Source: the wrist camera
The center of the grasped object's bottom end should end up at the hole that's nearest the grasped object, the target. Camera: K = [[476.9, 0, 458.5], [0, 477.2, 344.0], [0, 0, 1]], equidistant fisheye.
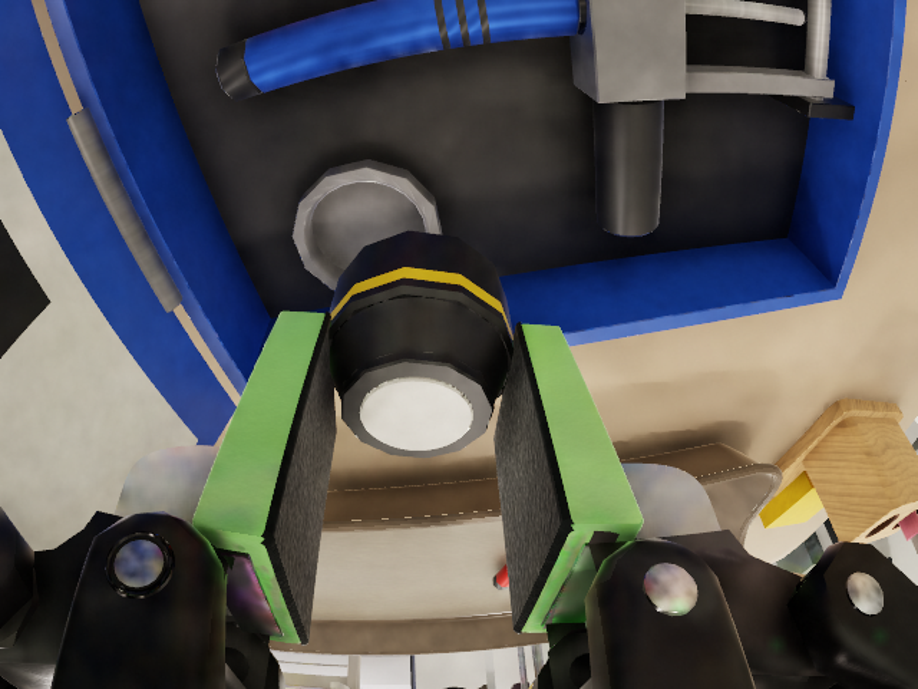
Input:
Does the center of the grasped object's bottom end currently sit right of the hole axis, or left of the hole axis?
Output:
Right

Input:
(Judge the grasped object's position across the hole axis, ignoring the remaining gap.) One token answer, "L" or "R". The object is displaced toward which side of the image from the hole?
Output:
R

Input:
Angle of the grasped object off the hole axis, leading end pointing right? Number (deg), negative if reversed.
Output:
1

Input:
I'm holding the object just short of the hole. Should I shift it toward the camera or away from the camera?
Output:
I should shift it away from the camera.

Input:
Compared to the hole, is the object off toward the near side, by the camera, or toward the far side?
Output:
Toward the near side, 13 mm.
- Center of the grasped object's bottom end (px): (420, 303)
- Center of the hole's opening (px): (366, 238)
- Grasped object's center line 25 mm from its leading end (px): (416, 418)
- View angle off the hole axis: 30°
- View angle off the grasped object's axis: 37°
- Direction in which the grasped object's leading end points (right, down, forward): [-0.04, -0.67, 0.74]
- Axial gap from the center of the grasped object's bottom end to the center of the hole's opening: 43 mm
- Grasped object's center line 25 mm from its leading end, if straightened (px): (420, 419)
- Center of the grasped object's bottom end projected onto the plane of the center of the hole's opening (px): (422, 197)
